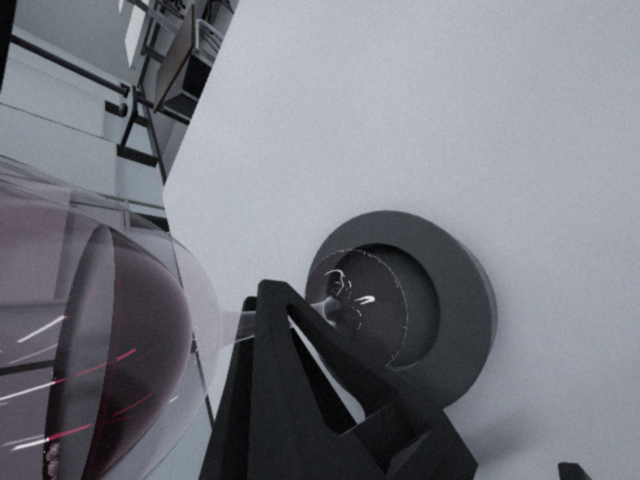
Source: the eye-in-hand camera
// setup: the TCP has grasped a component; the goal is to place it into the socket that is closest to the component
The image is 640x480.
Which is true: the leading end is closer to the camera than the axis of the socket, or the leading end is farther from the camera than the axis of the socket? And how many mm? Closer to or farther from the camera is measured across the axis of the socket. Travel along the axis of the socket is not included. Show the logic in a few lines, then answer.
Leading end at (348, 308), socket at (373, 303)
Gap along the axis ≈ 5.8 mm
Pushed straight in, it lands at (353, 307)
Its miss has a component of 20.3 px farther from the camera
Scale that way ≈ 1.39 px/mm
Offset = 20.3 / 1.39 = 14.6 mm
So: farther, 14.6 mm
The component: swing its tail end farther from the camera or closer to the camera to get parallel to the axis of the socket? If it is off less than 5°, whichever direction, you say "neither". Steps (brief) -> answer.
Leading end at (348, 308)
50 mm back along its center line: (292, 316)
If it were straight, that would be at (288, 316)
The difference has a component of 4.0 px closer to the camera
At about 1.48 px/mm, that's 4.0 / 1.48 = 2.7 mm
Its tail end leans asin(2.7 / 50) = 3° that way, so its leading end points farther from the camera
So: neither
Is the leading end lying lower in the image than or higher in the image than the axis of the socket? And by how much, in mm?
lower, 0.4 mm
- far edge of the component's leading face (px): (304, 314)
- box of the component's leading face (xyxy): [304, 250, 407, 372]
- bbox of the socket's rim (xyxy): [325, 243, 439, 371]
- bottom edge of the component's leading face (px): (359, 373)
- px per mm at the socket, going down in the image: 1.7
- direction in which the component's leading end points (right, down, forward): [0.60, 0.15, 0.78]
